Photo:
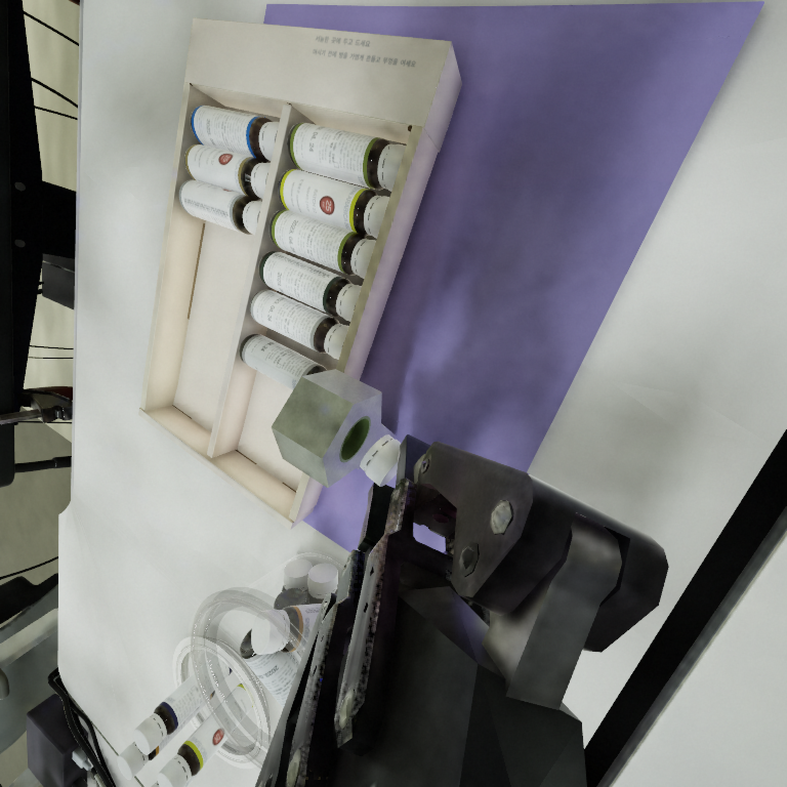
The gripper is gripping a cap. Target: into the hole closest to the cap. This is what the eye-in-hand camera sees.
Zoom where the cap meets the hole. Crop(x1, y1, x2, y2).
crop(330, 400, 440, 510)
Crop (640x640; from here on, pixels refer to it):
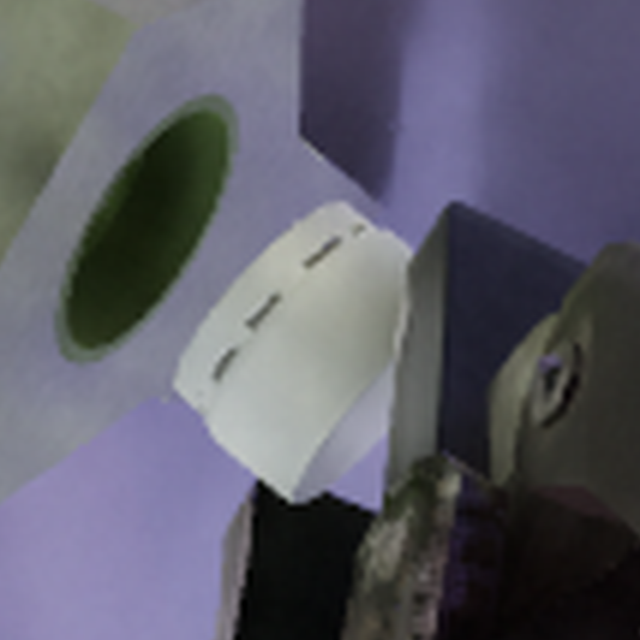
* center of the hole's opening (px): (151, 229)
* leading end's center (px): (262, 297)
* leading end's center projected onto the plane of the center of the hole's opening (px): (149, 233)
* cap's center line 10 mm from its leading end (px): (351, 377)
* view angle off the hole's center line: 68 degrees
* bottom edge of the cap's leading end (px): (179, 392)
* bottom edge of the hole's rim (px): (82, 348)
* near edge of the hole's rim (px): (105, 203)
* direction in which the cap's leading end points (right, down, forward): [-0.74, -0.60, 0.30]
